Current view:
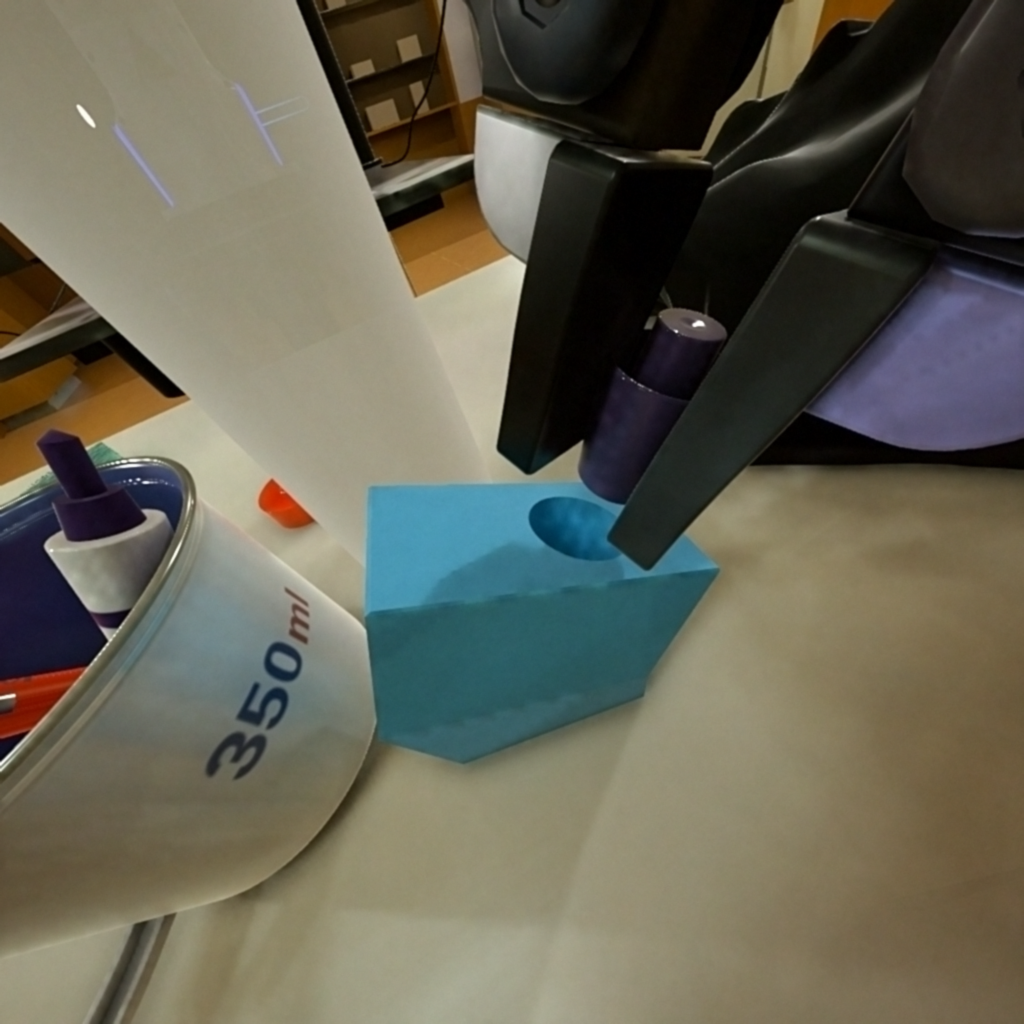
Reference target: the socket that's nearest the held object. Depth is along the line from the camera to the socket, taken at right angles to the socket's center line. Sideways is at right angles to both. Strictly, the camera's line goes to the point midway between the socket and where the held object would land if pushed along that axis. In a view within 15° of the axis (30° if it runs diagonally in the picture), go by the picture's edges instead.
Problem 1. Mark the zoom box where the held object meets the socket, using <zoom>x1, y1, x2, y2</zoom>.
<zoom>400, 250, 840, 690</zoom>
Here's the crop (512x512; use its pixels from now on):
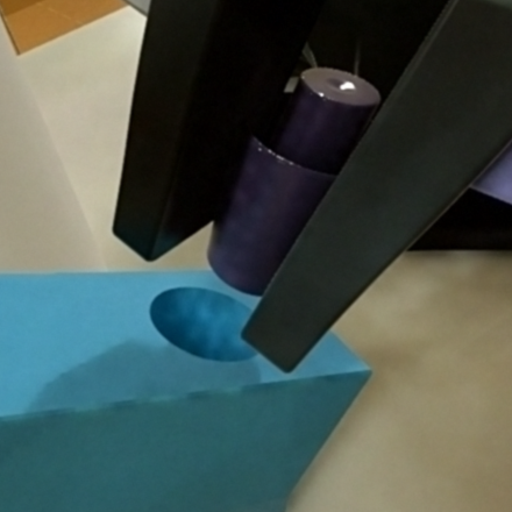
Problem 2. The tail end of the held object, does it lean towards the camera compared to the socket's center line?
Yes
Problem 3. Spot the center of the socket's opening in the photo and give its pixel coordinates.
(208, 320)
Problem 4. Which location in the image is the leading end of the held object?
(252, 260)
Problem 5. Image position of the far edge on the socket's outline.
(219, 292)
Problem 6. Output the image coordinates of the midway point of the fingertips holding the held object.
(235, 259)
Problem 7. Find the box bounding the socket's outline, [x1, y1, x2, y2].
[149, 286, 267, 361]
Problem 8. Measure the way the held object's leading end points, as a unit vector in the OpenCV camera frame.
[-0.11, 0.59, 0.80]
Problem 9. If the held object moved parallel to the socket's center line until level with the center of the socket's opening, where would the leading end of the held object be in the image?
(228, 324)
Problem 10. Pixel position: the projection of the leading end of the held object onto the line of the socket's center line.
(229, 256)
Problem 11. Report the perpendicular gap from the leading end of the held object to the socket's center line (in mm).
3.7 mm
